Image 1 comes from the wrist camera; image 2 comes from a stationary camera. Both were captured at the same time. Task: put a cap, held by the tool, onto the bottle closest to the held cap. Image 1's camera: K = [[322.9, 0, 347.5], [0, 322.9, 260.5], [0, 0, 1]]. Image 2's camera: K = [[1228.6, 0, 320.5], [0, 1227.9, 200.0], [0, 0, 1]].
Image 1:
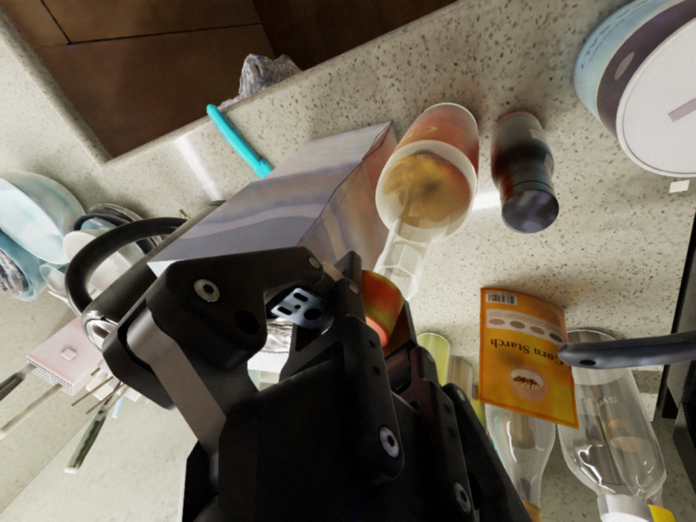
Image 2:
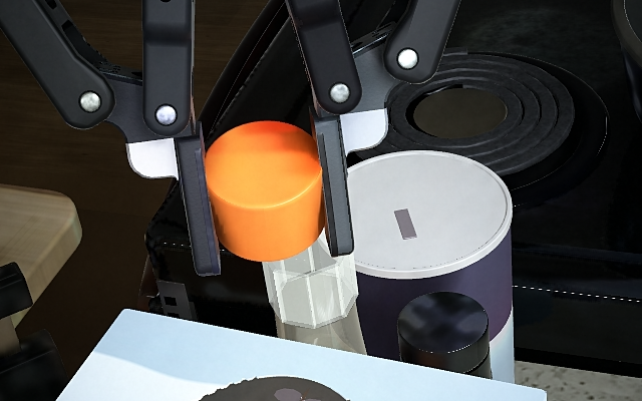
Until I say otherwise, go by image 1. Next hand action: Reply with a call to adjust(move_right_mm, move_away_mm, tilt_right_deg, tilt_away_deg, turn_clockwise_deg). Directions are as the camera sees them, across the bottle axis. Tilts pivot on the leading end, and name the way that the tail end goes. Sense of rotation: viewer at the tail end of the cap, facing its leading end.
adjust(8.1, 3.1, 5, -11, 0)
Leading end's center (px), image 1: (374, 291)
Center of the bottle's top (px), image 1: (394, 283)
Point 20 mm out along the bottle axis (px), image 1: (385, 310)
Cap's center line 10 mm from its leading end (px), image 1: (365, 306)
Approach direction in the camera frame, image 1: [0.32, -0.60, 0.74]
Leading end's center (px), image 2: (269, 219)
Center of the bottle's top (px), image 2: (306, 247)
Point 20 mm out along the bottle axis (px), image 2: (297, 190)
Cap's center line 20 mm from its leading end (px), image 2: (263, 169)
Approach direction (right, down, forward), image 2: [0.11, 0.80, 0.59]
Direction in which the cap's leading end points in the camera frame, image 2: [0.06, 0.66, 0.75]
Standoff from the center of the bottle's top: 13.2 mm
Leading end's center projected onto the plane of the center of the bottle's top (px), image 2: (276, 256)
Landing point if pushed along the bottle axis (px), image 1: (380, 274)
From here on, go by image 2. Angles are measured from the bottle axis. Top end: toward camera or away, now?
toward
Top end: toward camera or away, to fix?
away
